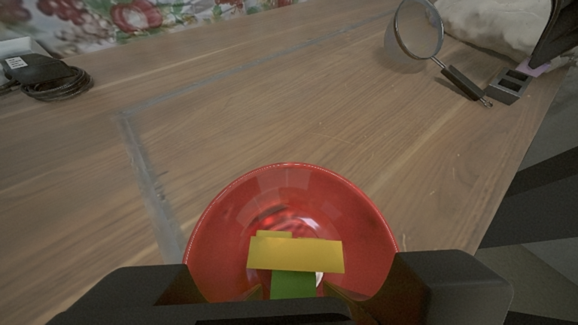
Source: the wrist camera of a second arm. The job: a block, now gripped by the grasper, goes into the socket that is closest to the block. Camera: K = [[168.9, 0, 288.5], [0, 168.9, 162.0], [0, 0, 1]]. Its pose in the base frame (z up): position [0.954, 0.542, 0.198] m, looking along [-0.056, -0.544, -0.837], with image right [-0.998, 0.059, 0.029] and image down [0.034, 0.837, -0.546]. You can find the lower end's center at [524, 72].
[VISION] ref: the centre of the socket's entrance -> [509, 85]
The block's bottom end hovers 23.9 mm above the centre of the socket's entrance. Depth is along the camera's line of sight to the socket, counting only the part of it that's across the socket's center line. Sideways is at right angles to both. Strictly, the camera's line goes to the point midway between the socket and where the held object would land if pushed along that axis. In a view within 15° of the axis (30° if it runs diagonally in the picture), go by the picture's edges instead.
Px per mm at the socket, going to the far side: 0.3
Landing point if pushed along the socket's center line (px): [510, 85]
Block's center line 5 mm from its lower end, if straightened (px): [528, 70]

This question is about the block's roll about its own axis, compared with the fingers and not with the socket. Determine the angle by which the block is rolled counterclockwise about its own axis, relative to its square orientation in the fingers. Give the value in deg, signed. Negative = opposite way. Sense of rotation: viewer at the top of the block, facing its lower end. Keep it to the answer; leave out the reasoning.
-1

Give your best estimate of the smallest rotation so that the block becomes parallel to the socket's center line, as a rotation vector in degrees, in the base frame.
[-8, 11, 0]

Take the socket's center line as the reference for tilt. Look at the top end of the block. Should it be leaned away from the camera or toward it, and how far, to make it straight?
Toward the camera, 14 degrees

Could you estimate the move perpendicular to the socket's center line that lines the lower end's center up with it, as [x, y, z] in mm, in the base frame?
[0.1, -0.3, 0.0]

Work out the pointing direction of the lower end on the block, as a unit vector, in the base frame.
[0.20, 0.14, -0.97]
